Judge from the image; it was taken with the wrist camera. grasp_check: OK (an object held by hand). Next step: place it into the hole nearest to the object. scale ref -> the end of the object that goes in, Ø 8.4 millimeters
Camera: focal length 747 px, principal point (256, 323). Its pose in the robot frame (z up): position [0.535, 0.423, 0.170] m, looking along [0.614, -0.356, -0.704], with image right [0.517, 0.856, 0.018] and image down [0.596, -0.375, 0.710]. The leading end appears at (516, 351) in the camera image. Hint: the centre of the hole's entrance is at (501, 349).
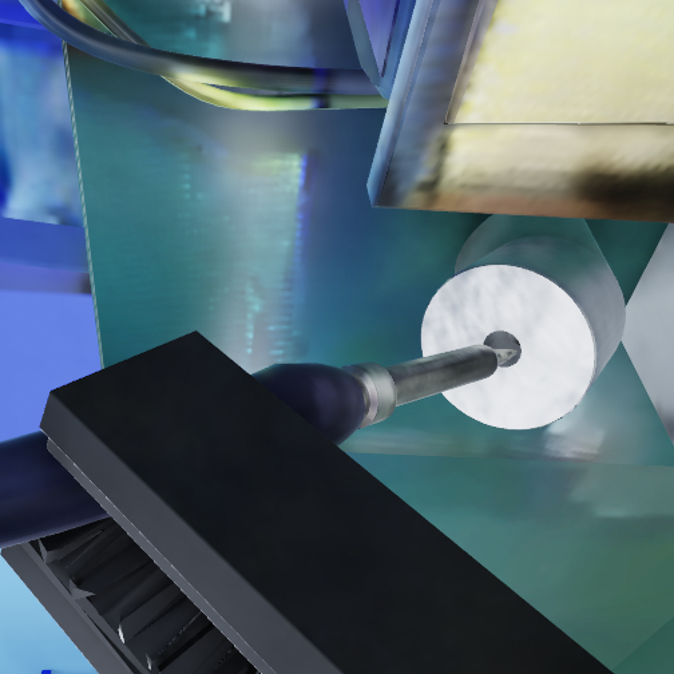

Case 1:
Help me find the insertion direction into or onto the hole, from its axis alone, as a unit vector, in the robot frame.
[0.60, 0.32, -0.73]
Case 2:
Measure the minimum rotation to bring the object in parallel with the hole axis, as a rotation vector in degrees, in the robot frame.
[-8, 12, -1]
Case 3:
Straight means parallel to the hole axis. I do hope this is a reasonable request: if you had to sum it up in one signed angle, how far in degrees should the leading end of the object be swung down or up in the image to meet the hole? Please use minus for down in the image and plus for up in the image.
+7.3°
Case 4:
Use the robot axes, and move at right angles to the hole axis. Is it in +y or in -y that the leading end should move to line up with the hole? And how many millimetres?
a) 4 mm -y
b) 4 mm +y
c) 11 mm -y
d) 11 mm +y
a
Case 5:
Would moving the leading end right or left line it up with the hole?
left
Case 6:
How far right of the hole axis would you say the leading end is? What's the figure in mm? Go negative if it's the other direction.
4
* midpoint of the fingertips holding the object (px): (103, 444)
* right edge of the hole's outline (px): (521, 353)
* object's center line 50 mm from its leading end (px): (398, 384)
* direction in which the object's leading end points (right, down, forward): [0.73, -0.11, 0.68]
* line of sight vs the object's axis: 29.2°
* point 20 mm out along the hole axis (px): (475, 374)
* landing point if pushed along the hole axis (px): (517, 350)
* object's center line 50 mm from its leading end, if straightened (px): (440, 427)
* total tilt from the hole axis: 14.1°
